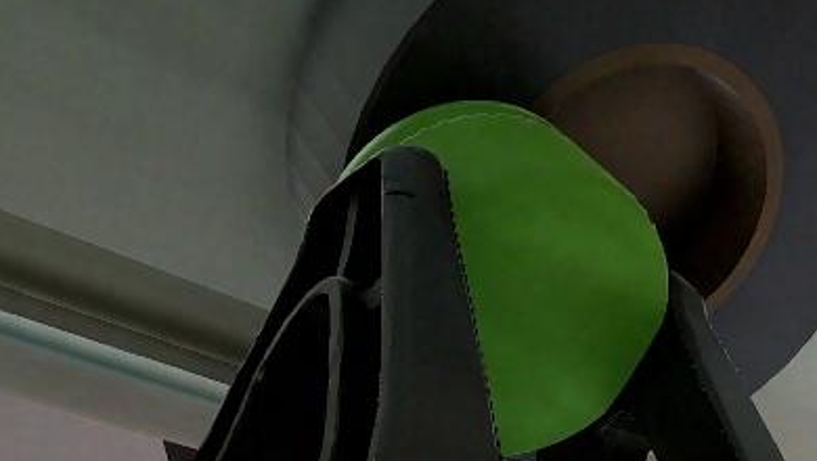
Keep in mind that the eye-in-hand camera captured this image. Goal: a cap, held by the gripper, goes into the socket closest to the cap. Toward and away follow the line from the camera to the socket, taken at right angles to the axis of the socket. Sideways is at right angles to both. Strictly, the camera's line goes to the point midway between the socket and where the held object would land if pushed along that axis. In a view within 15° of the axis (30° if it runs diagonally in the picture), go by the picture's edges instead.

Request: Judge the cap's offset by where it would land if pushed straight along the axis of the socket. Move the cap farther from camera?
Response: Yes
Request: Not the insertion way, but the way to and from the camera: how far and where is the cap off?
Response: 14 mm too close to the camera
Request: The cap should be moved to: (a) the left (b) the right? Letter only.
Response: b
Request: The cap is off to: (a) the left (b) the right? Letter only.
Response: a
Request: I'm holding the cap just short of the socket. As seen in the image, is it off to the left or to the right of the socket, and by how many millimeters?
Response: To the left, 16 mm
